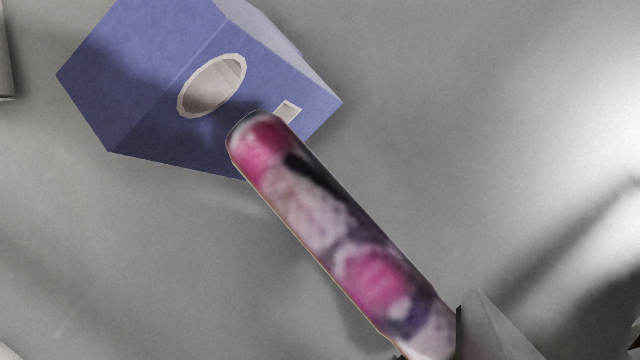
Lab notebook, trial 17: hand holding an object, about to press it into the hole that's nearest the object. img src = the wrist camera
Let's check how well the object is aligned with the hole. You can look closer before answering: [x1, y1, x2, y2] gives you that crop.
[110, 0, 450, 340]
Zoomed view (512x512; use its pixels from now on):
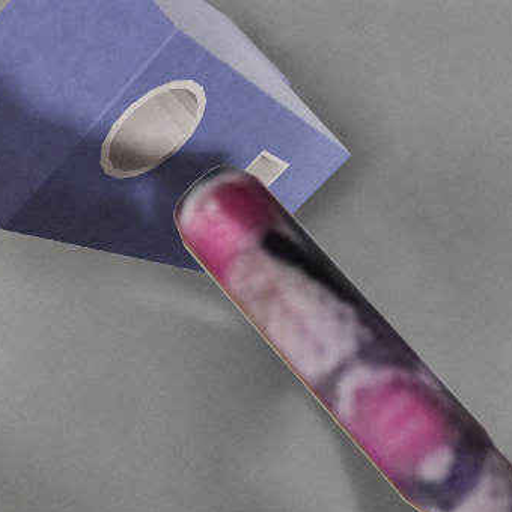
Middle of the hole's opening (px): (154, 130)
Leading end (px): (203, 191)
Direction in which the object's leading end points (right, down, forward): [-0.65, -0.73, 0.21]
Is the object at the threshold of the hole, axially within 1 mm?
No
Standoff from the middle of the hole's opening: 14.8 mm
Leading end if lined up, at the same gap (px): (203, 190)
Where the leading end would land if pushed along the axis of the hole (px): (154, 131)
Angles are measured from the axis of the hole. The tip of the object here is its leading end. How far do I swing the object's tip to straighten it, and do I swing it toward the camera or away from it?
7°, away from the camera
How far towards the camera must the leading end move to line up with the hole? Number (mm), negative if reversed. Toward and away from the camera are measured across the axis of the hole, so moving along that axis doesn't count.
0.2
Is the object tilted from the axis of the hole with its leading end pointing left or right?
Left
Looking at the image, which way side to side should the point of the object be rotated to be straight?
Right
